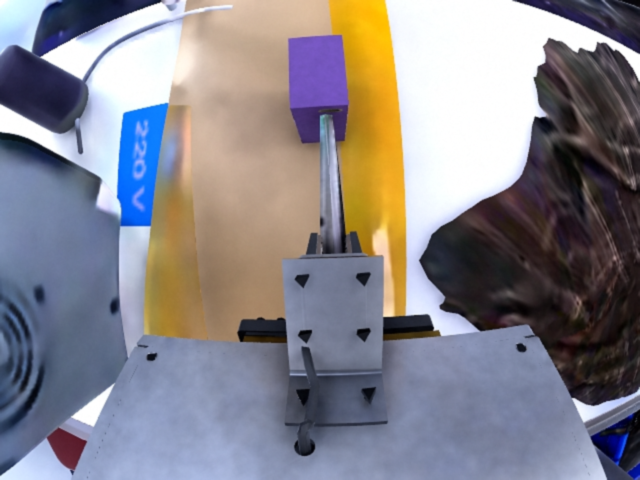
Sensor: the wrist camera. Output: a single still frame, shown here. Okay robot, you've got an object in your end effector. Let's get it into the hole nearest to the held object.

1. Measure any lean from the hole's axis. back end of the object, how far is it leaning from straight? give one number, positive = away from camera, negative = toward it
+5°
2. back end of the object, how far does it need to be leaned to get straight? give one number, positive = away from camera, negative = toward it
-5°
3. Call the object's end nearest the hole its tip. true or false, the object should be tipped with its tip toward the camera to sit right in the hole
false
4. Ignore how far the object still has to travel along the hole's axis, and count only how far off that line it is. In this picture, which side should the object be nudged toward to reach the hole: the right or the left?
It should be nudged toward the right.
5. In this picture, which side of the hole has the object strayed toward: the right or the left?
It has strayed toward the left.
